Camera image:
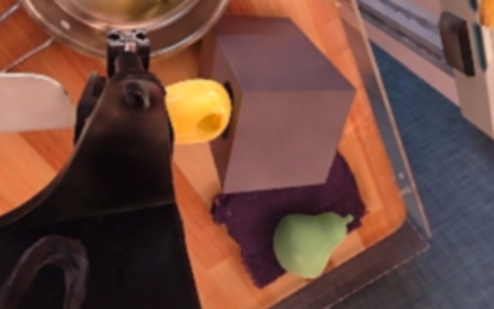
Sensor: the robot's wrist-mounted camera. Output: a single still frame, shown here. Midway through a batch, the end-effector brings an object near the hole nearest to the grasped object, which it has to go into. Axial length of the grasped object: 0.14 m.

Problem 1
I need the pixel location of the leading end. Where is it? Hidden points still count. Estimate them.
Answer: [230, 110]

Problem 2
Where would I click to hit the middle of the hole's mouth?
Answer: [225, 110]

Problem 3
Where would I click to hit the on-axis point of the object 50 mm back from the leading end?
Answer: [102, 112]

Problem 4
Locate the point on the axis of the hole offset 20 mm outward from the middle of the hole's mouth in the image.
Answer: [180, 111]

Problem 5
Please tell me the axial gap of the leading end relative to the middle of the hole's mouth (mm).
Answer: 1.4 mm

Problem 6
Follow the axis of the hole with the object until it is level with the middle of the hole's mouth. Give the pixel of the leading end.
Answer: [233, 110]

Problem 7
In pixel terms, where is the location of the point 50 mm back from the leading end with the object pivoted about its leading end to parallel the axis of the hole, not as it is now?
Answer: [102, 114]

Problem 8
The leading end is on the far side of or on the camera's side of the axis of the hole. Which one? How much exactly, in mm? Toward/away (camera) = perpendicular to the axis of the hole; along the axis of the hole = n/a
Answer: Unclear from this view: somewhere between 21.0 mm to the camera's side and 9.0 mm to the camera's side. I'd look again from closer, or from another side.
